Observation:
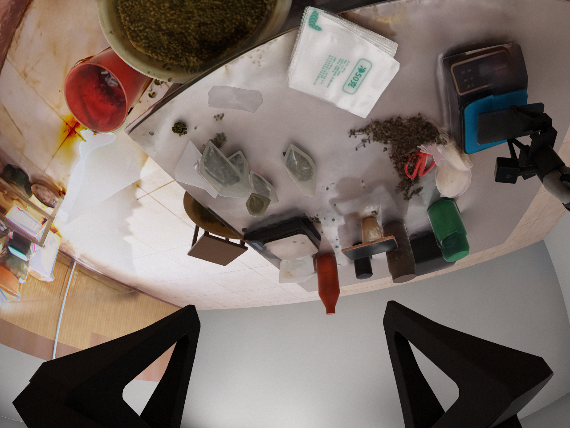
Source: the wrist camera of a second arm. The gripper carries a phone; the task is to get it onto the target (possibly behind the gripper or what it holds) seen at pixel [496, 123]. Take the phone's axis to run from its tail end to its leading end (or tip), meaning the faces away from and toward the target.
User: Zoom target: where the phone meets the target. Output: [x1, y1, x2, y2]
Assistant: [390, 10, 570, 190]
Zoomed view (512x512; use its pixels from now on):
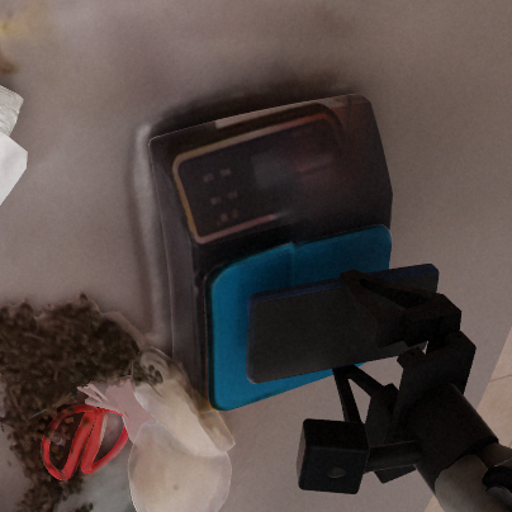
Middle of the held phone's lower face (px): x=342, y=319
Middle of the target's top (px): x=304, y=323
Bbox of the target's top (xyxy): [208, 221, 395, 419]
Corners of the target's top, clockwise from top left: x=208, y=275, x=395, y=221, x=373, y=362, x=208, y=419
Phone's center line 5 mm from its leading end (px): x=346, y=323
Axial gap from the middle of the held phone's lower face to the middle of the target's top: 29.2 mm
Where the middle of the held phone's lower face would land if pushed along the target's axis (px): x=320, y=294

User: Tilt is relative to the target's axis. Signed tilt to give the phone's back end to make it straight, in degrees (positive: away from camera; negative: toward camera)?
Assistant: +7°

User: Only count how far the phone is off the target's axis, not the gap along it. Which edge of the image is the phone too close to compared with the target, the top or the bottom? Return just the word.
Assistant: top

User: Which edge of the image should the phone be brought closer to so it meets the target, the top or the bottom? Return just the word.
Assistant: bottom

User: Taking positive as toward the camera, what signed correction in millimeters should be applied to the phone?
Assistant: -9.3 mm

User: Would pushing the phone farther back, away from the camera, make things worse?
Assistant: No
